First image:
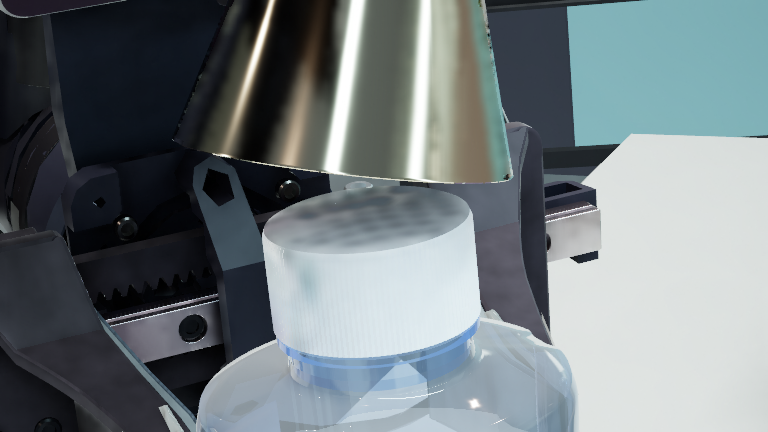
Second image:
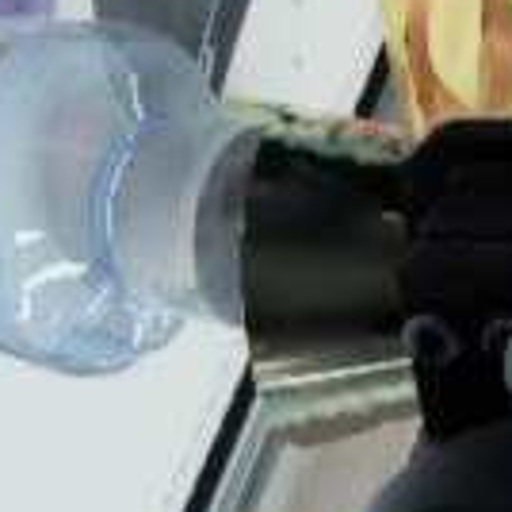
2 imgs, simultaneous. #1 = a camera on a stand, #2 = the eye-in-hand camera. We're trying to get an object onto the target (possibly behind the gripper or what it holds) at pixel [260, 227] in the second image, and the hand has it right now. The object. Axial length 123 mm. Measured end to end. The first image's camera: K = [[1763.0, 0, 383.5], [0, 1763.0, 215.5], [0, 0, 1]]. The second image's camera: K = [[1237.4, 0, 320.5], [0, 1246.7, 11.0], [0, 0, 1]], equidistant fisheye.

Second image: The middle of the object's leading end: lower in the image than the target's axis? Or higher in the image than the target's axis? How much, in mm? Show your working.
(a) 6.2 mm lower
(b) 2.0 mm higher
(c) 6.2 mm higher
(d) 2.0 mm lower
Leading end at [307, 276], target at [260, 227]
Gap along the axis ≈ 11.6 mm
Pushed straight on, it lands at [246, 264]
Its miss has a component of 38.9 px toward the bottom of the picture
Scale that way ≈ 6.3 px/mm
Offset = 38.9 / 6.3 = 6.2 mm
So: a
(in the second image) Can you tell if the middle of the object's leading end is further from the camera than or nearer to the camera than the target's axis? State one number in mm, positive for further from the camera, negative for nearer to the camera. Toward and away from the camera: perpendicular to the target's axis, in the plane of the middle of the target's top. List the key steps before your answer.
The second image: leading end at [307, 276], target at [260, 227]
The first image: leading end at [343, 156], target at [366, 214]
Let g be the gap along the axis, d the offset away from the second image's camera, and s the offset downward in the second image
s ≈ 6.2 mm
In the second image it looks 8.3 mm out along the axis: 0.83 g + 0.56 d - 0.01 s = 8.3
In the first image it looks -2.6 mm across the axis (right is positive): 1.0 d - 0.07 s = -2.6
Solving: g = 11.5 mm, d = -2.2 mm
So: -2.2
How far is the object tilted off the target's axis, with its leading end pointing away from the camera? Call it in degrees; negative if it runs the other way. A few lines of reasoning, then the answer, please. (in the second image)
If it were straight, the object would be seen about 58° from end-on
It's seen about 70° from end-on
Its rear end leans 70 - 58 = 12° further from the camera, so its leading end points nearer to the camera
So: -12
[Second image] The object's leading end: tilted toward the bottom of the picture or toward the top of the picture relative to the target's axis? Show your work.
Leading end at [307, 276]
10 mm back along its center line: [370, 274]
If it were straight, that would be at [363, 286]
The difference has a component of 12.9 px toward the top of the picture
At about 6.69 px/mm, that's 12.9 / 6.69 = 1.9 mm
Its rear end leans asin(1.9 / 10) = 11° that way, so its leading end points toward the bottom of the picture
So: down
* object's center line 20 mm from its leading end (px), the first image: [357, 26]
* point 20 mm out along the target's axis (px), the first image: [354, 92]
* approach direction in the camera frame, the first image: [0.09, 0.95, 0.31]
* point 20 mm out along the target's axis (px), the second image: [368, 245]
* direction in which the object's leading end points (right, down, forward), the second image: [-0.94, 0.09, 0.32]
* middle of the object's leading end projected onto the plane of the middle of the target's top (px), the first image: [350, 227]
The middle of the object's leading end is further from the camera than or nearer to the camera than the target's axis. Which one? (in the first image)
nearer
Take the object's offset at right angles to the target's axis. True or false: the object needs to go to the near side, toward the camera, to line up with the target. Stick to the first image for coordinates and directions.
False
